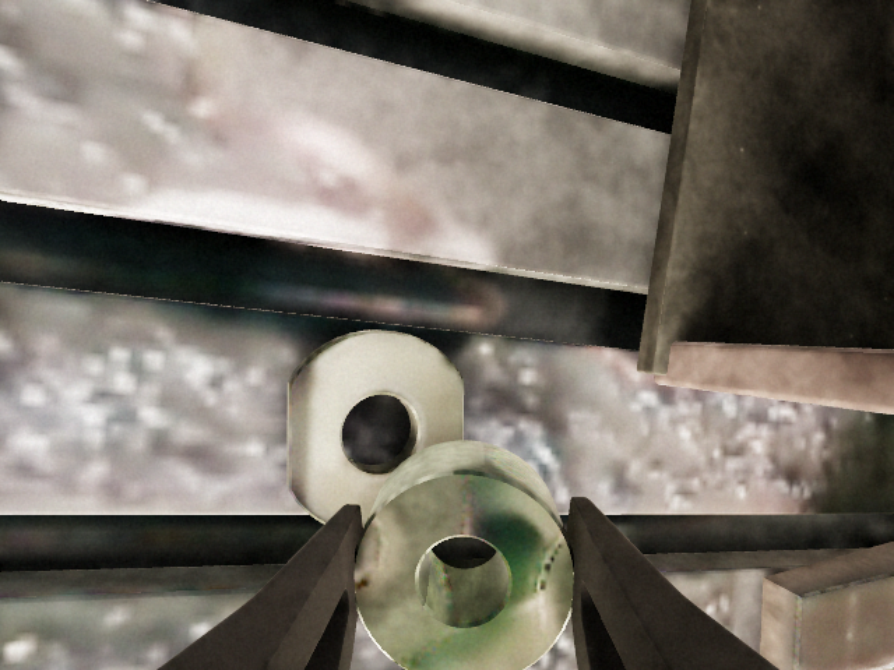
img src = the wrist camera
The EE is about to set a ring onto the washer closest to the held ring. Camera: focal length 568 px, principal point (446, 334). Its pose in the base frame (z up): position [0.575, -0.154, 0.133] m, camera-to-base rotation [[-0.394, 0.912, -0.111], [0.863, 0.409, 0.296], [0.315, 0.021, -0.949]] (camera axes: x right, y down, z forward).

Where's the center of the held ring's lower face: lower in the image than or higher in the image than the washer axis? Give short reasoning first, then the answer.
Leading end at (464, 531), washer at (381, 433)
Gap along the axis ≈ 12.0 mm
Pushed straight on, it lands at (446, 513)
Its miss has a component of 85.9 px down in the image
Scale that way ≈ 4.34 px/mm
Offset = 85.9 / 4.34 = 19.8 mm
So: Lower
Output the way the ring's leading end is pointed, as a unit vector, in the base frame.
[-0.21, 0.29, -0.93]
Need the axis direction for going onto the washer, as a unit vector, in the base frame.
[0.00, 0.00, -1.00]
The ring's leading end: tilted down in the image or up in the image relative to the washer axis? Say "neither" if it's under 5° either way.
neither
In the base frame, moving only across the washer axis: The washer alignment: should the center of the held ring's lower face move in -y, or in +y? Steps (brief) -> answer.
Move right ≈ -15.5 mm, along [-0.42, 0.91, 0.00]
Move down in the image ≈ -19.8 mm, along [0.91, 0.42, 0.00]
y: -15.5 × 0.91 + -19.8 × 0.42 = -22.4 mm
So: -y
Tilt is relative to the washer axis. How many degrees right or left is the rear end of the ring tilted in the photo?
21° left.
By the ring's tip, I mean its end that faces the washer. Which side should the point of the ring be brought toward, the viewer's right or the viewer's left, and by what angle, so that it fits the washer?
The viewer's left, 21°
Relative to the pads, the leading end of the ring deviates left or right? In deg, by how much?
0°
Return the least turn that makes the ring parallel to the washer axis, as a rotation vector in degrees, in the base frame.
[-17, -12, 0]
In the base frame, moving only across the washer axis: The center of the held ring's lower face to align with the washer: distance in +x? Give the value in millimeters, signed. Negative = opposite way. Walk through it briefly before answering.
Move right ≈ -15.5 mm, along [-0.42, 0.91, 0.00]
Move down in the image ≈ -19.8 mm, along [0.91, 0.42, 0.00]
x: -15.5 × -0.42 + -19.8 × 0.91 = -11.5 mm
So: -11.5
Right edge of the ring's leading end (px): (559, 535)
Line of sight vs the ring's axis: 24°
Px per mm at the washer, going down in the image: 4.4
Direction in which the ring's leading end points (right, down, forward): [0.04, -0.09, 1.00]
